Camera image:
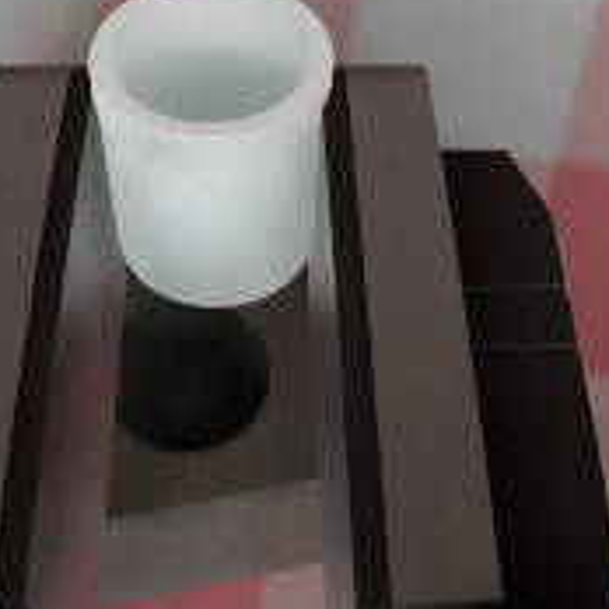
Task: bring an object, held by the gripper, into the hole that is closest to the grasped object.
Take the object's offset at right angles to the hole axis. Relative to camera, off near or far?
Near
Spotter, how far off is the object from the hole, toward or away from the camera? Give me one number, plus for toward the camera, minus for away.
+2.4 mm
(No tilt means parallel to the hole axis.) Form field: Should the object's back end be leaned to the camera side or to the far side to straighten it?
The back end should be leaned 7° to the camera side.
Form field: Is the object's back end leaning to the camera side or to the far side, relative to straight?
The back end leans 7° to the far side.
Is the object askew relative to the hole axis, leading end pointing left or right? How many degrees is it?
Left, 1°
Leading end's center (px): (217, 233)
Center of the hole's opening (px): (185, 372)
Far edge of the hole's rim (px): (178, 298)
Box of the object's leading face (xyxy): [119, 160, 315, 314]
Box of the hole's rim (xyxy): [101, 298, 270, 451]
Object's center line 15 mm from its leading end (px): (211, 80)
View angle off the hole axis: 25°
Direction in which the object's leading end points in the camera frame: [-0.01, 0.61, 0.79]
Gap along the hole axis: 27.3 mm
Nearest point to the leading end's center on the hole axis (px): (163, 210)
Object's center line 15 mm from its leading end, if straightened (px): (208, 103)
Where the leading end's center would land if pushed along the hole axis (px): (228, 392)
